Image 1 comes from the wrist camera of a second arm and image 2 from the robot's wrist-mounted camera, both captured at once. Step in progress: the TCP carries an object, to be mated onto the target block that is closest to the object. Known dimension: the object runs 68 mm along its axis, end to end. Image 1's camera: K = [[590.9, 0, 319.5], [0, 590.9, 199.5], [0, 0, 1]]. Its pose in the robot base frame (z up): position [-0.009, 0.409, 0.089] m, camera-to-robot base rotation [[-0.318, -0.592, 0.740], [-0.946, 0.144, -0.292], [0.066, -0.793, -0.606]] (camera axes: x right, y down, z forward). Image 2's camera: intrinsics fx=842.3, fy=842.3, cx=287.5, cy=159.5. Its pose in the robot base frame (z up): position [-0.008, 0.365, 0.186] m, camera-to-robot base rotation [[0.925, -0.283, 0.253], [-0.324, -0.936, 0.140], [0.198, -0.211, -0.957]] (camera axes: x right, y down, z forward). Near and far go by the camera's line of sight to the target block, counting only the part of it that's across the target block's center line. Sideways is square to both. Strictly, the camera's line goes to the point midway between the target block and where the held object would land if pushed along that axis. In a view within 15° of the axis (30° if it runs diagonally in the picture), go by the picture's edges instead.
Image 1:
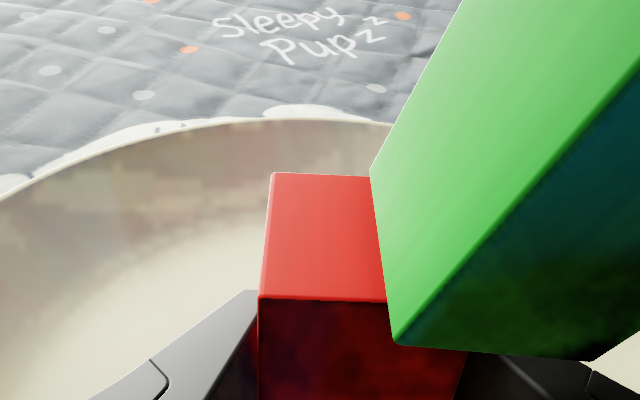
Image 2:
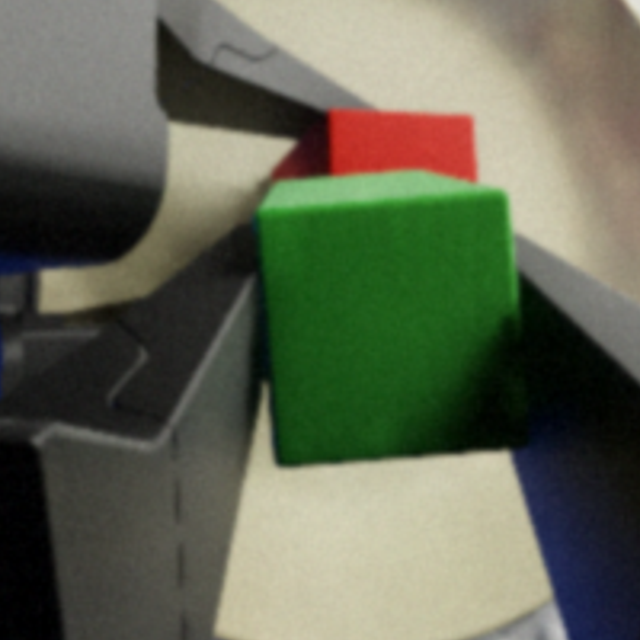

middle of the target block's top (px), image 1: [364, 228]
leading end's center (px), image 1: [472, 261]
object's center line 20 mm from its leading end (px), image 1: [558, 166]
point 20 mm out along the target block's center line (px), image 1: [380, 119]
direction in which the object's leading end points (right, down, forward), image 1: [-0.30, 0.61, 0.73]
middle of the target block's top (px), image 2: [406, 187]
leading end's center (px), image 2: [353, 250]
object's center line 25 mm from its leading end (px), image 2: [362, 270]
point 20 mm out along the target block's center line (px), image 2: [443, 167]
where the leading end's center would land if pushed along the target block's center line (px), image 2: [344, 253]
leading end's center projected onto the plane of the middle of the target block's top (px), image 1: [463, 292]
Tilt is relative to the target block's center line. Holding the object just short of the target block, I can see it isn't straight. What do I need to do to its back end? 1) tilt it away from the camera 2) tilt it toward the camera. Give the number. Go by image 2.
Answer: 1
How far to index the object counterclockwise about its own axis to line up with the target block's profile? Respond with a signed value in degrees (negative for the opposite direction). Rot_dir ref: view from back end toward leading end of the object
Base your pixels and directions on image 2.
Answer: -5
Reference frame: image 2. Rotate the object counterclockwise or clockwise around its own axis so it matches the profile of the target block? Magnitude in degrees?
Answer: 5° clockwise
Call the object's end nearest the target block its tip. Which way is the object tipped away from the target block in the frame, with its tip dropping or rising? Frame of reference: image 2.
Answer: rising
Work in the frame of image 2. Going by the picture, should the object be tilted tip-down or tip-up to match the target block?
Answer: tip-down
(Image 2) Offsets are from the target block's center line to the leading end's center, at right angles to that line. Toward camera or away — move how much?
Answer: 17.6 mm away from the camera.
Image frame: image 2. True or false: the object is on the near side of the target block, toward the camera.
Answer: True
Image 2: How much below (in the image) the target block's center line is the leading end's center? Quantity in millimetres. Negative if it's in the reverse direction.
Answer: 6.5
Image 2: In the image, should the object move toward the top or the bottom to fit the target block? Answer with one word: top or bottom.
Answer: top
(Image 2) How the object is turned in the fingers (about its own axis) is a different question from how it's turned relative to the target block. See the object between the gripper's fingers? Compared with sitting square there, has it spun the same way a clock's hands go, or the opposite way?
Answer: It has spun the opposite way to a clock's hands, by 6°.
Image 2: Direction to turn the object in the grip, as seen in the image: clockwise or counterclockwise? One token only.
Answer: clockwise
